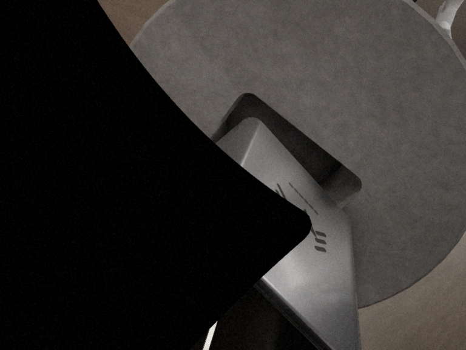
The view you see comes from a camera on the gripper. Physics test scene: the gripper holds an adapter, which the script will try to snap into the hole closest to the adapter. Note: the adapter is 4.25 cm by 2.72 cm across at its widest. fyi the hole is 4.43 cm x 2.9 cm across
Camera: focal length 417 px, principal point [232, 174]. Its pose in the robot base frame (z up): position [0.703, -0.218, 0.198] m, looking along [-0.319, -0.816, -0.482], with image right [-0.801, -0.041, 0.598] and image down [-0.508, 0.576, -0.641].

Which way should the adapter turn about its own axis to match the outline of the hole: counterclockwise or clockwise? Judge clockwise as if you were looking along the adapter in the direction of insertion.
Counterclockwise
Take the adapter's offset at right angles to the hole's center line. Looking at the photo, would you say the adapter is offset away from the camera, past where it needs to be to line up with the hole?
Yes
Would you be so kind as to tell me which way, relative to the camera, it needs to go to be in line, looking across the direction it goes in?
Toward the camera
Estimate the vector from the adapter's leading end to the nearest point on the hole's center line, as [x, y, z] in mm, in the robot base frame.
[1.7, -0.5, 2.7]
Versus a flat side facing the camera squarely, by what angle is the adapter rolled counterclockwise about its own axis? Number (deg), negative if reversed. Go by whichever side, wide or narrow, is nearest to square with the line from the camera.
-36
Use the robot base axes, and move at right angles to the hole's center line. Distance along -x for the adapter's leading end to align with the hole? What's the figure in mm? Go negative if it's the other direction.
-1.7
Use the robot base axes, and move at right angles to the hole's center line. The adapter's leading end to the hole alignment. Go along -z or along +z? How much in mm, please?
+z, 2.7 mm
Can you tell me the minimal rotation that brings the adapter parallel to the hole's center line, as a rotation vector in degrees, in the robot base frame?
[-1, 0, -3]
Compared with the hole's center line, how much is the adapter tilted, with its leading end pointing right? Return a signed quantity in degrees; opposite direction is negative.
-3
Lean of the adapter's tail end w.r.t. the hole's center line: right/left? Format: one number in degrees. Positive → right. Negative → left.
3
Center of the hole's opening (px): [276, 171]
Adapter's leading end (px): [268, 196]
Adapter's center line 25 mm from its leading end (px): [255, 249]
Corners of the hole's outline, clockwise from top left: [245, 87], [367, 184], [302, 244], [192, 159]
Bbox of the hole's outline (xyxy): [192, 87, 367, 244]
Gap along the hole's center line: 10.0 mm
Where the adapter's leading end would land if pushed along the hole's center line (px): [274, 180]
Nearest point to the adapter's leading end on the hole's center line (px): [270, 186]
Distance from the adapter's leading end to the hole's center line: 3.2 mm
